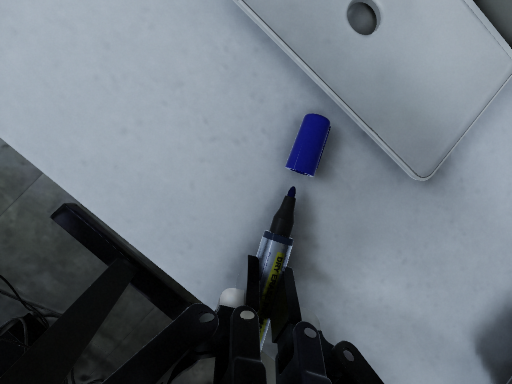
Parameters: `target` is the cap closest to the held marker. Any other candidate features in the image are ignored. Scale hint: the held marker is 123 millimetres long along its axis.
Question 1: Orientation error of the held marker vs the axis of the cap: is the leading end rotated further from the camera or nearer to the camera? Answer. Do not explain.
Further
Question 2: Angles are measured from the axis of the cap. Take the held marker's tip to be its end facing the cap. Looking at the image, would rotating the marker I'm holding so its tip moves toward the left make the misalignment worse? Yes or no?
Yes
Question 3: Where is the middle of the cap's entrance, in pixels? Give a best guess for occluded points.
(299, 172)
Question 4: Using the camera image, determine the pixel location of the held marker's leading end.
(293, 186)
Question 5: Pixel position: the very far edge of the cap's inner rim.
(298, 172)
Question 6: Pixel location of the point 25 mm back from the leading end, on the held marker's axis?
(281, 225)
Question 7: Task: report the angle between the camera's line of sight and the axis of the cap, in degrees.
86
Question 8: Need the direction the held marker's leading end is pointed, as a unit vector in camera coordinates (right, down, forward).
[0.30, -0.95, 0.09]
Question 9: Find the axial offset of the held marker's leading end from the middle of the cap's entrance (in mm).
9.1
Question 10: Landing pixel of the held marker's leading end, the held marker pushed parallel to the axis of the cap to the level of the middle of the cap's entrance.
(298, 171)
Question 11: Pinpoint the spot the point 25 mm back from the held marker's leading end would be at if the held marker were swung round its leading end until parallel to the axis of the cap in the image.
(280, 225)
